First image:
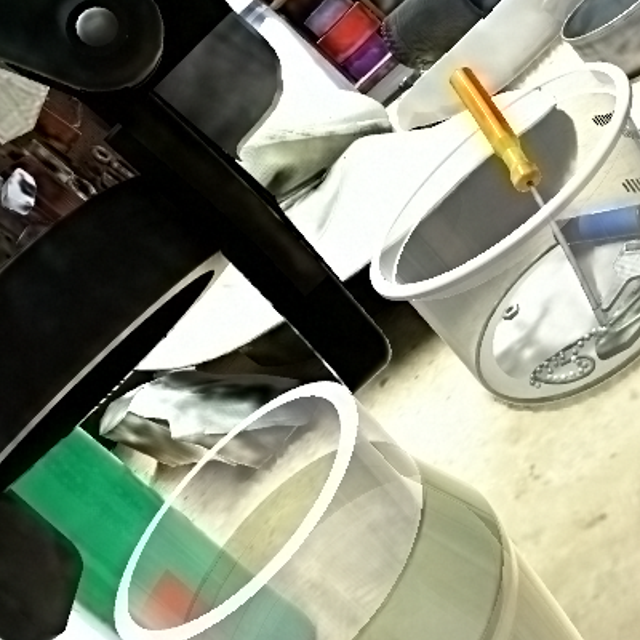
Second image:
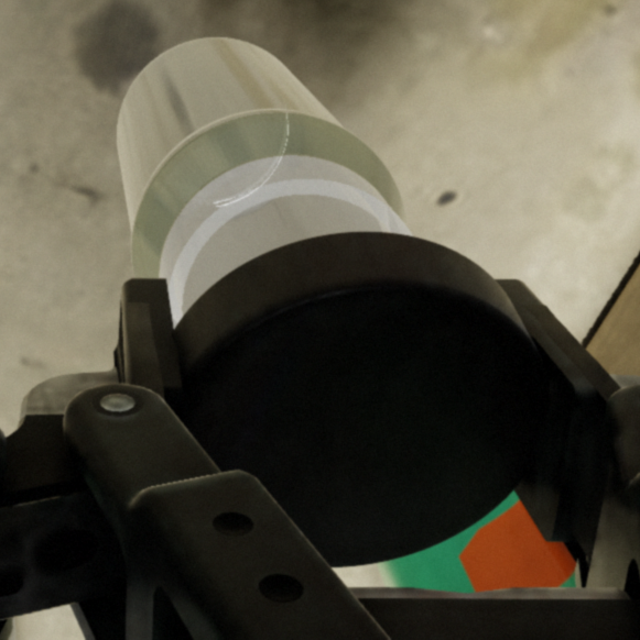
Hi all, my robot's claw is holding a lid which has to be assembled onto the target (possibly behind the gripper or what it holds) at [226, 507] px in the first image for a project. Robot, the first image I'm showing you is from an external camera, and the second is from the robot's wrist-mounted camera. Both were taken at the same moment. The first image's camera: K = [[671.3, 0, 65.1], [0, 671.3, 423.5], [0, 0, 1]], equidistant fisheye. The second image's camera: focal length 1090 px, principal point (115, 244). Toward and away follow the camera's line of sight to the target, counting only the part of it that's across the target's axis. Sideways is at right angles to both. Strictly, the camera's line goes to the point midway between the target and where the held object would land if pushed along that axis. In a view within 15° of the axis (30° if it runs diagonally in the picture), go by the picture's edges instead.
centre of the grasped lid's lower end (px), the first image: (91, 395)
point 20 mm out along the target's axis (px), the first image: (103, 398)
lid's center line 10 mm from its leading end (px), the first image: (32, 336)
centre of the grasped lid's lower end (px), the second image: (338, 383)
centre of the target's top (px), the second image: (297, 303)
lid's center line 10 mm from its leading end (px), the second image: (354, 434)
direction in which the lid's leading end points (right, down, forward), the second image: [-0.03, -0.56, 0.83]
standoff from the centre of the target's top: 21 mm
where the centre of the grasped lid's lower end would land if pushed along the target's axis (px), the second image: (306, 318)
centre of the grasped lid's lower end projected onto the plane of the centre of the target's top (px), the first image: (216, 505)
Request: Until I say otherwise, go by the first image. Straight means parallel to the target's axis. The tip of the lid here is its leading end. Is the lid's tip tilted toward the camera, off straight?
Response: Yes.
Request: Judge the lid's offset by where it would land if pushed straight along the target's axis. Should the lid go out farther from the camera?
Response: No
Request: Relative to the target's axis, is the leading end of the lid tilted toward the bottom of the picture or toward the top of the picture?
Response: down
